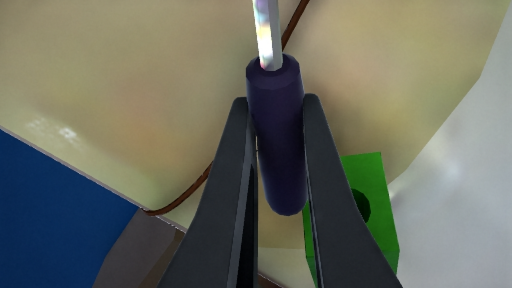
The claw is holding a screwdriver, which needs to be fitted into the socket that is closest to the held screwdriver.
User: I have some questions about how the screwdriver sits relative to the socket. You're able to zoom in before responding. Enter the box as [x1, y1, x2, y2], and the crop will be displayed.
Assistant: [100, 18, 370, 288]
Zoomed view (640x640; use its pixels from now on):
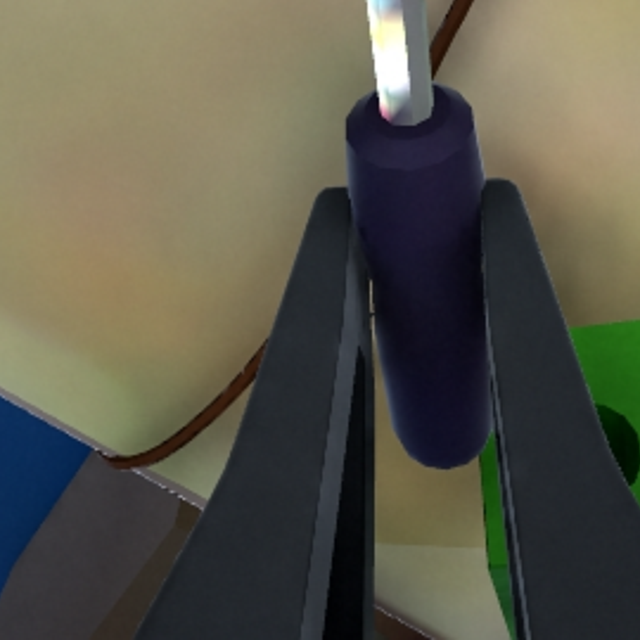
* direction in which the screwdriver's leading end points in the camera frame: [0.11, 0.63, 0.77]

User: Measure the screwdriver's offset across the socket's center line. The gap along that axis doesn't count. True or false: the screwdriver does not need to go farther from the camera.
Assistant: True

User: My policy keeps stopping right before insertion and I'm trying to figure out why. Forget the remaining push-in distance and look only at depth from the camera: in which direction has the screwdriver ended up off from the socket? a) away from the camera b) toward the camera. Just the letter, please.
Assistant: a

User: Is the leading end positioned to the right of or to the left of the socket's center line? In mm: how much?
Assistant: left, 17 mm

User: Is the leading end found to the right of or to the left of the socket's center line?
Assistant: left
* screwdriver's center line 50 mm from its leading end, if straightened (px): x=366, y=192
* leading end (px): x=445, y=434

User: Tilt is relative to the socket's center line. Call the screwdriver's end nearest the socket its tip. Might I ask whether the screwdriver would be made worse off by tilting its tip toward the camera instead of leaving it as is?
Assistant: Yes
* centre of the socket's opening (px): x=585, y=453
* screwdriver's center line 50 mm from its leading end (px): x=412, y=150
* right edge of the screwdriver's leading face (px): x=491, y=427
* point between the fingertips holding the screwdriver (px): x=419, y=205

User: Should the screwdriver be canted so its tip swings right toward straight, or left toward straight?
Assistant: Right

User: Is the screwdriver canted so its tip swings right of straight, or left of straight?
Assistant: Left
